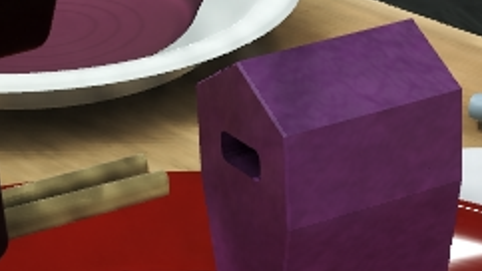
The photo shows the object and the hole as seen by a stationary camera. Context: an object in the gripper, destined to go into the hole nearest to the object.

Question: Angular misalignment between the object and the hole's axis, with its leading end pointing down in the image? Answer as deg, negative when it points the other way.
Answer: 0
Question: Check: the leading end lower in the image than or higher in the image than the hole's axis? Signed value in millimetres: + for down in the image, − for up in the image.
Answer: -0.9
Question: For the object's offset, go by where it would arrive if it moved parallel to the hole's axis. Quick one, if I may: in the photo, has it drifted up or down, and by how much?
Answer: Up, 0.9 mm
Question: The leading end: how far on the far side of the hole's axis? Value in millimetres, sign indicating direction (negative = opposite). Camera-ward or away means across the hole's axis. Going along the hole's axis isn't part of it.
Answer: -4.9
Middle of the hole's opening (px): (240, 155)
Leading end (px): (155, 174)
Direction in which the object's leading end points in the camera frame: [0.87, -0.24, 0.43]
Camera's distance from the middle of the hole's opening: 35.7 cm
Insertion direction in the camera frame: [0.85, -0.24, 0.47]
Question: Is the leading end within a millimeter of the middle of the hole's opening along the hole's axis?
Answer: No
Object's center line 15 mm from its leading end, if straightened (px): (73, 196)
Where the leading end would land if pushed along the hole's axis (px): (251, 147)
